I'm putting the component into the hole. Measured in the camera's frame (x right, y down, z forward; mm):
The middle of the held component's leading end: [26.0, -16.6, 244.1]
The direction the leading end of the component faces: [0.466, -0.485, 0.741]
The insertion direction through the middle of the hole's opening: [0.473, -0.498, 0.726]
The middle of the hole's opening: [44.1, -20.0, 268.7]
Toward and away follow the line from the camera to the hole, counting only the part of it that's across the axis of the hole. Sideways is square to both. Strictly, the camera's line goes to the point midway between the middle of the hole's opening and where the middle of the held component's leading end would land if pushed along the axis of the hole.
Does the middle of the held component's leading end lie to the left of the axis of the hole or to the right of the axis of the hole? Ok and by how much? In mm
Left, 10.2 mm
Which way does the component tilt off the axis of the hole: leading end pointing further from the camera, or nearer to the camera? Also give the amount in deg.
Further, 1 degree
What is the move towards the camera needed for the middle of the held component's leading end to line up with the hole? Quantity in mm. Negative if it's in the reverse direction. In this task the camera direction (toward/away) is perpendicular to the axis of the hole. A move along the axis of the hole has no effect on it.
-6.9
